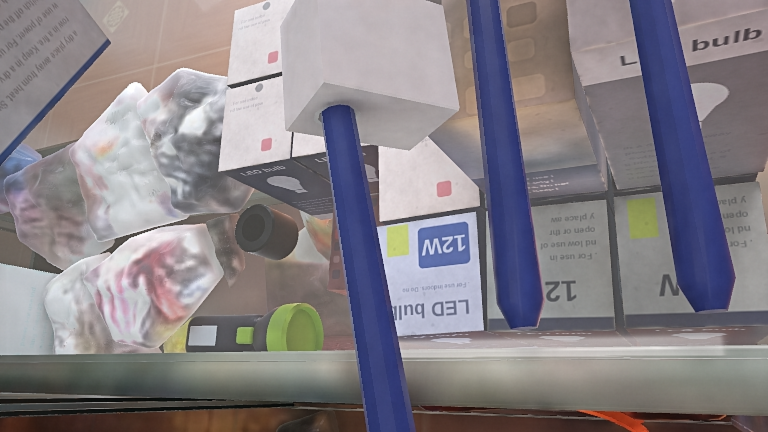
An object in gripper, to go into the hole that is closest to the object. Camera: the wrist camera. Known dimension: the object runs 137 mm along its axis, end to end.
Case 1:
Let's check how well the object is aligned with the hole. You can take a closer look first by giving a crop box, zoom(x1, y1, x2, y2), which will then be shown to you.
zoom(210, 60, 440, 290)
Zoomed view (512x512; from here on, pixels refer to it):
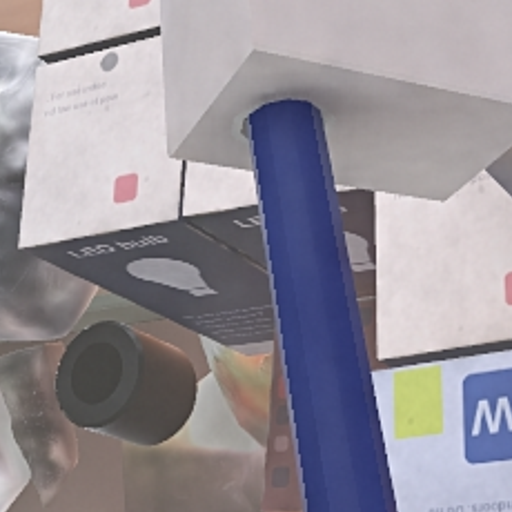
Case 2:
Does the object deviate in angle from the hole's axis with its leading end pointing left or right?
Left
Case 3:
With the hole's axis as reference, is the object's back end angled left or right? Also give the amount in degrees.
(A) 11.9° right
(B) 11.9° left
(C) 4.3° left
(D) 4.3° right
D
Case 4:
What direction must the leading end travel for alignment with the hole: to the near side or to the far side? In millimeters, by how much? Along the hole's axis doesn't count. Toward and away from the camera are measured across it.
Far side, 5.5 mm
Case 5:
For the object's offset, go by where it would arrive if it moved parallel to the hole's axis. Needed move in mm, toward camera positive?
-5.5 mm
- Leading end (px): (283, 119)
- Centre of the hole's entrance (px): (283, 126)
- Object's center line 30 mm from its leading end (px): (329, 387)
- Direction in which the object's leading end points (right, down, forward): [-0.17, -0.93, 0.33]
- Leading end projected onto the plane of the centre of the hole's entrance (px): (282, 100)
